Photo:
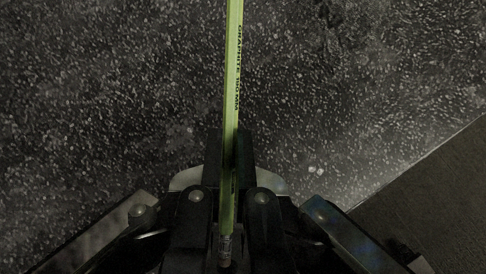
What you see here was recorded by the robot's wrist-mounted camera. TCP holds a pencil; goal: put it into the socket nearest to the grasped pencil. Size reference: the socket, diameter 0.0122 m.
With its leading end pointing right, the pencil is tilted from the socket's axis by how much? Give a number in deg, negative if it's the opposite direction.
+1

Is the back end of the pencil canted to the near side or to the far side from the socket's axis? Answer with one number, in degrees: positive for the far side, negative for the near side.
+5

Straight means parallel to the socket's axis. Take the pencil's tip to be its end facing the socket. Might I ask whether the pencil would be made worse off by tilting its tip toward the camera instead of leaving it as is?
Yes

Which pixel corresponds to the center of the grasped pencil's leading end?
(224, 263)

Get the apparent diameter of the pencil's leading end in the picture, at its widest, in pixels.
12

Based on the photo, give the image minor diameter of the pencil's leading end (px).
9

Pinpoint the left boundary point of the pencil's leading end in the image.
(218, 263)

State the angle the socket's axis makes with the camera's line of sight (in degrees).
46

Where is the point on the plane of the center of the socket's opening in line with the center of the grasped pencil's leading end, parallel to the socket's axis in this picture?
(224, 266)

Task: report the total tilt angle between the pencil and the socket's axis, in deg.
5
